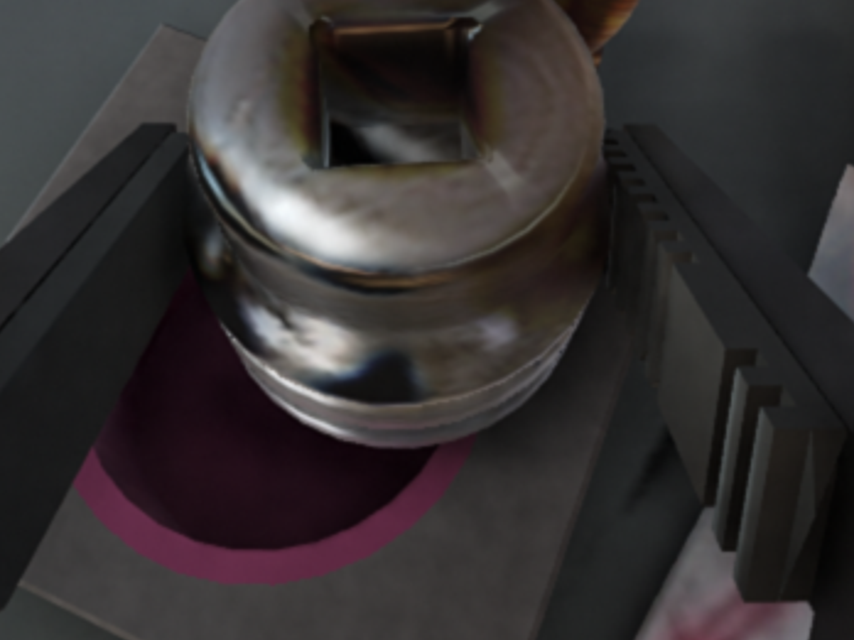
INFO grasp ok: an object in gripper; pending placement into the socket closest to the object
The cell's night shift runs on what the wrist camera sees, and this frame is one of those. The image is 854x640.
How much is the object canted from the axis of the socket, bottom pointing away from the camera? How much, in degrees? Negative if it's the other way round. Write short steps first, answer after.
If it were straight, the object would be seen about 22° from end-on
It's seen about 23° from end-on
Its tail end leans 23 - 22 = 1° away from the camera, so its bottom points towards the camera
Final answer: -1

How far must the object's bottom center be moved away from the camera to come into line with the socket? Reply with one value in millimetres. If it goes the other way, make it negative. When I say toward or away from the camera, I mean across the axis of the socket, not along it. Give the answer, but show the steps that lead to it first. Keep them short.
Bottom at (402, 268), socket at (274, 345)
Gap along the axis ≈ 0.7 mm
Pushed straight in, it lands at (402, 271)
Its miss has a component of 39.5 px away from the camera
Scale that way ≈ 7.92 px/mm
Offset = 39.5 / 7.92 = 5.0 mm
Final answer: -5.0

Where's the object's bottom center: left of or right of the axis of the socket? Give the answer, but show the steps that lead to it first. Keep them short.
Bottom at (402, 268), socket at (274, 345)
Gap along the axis ≈ 0.7 mm
Pushed straight in, it lands at (402, 271)
Its miss has a component of 142.3 px right
Scale that way ≈ 8.52 px/mm
Offset = 142.3 / 8.52 = 16.7 mm
Final answer: right
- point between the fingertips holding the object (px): (401, 180)
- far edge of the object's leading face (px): (359, 122)
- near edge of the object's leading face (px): (452, 442)
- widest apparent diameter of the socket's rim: 396 px
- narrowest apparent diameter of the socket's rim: 362 px
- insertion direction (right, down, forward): [-0.02, 0.45, 0.89]
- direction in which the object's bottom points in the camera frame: [-0.03, 0.46, 0.89]
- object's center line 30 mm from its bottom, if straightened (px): (394, 142)
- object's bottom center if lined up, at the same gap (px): (273, 343)
